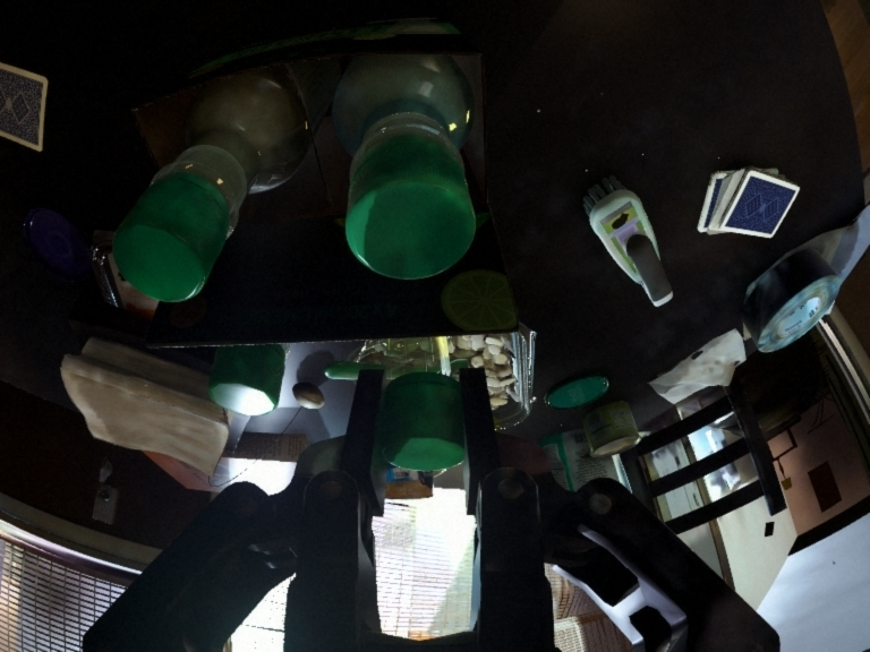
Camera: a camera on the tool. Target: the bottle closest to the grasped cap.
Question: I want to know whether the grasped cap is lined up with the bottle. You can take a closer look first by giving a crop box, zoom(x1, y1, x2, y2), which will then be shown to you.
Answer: zoom(340, 310, 500, 470)
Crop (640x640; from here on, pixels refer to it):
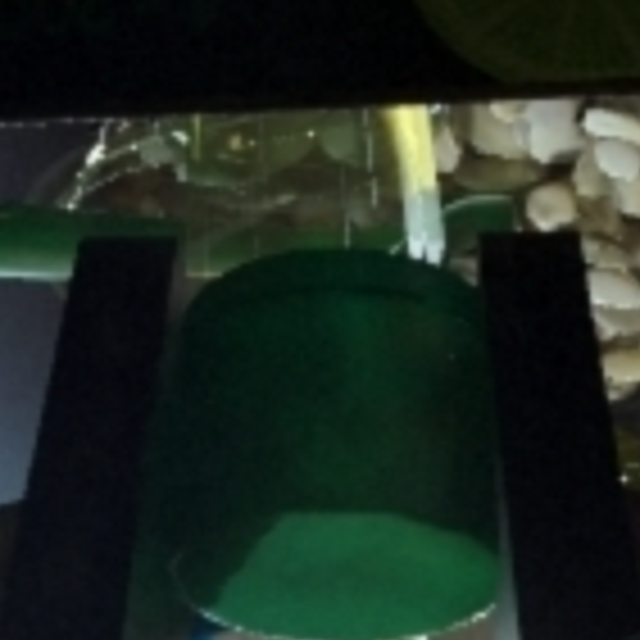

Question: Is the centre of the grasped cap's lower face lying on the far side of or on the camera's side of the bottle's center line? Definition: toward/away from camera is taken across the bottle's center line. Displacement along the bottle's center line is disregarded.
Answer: Far side

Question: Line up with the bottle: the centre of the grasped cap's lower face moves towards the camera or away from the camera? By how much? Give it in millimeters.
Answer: 2.7 mm towards

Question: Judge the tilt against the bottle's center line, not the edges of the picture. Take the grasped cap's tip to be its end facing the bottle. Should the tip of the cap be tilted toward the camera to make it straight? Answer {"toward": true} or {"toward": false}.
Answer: {"toward": true}

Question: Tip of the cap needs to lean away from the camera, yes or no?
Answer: No

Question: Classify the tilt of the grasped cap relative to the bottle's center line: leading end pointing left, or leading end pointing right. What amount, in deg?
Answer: 5.1° right

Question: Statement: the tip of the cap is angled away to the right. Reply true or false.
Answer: true

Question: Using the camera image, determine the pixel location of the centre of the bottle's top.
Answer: (313, 270)

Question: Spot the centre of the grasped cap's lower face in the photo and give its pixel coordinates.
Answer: (343, 343)

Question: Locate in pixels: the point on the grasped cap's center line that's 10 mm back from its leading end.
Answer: (340, 460)

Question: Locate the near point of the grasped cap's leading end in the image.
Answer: (337, 244)

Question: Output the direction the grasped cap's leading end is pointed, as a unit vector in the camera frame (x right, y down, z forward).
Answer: [0.00, -0.72, 0.70]

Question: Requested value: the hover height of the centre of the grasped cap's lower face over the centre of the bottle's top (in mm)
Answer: 5.0

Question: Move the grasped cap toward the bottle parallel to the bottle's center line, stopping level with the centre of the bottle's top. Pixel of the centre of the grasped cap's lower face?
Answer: (338, 287)
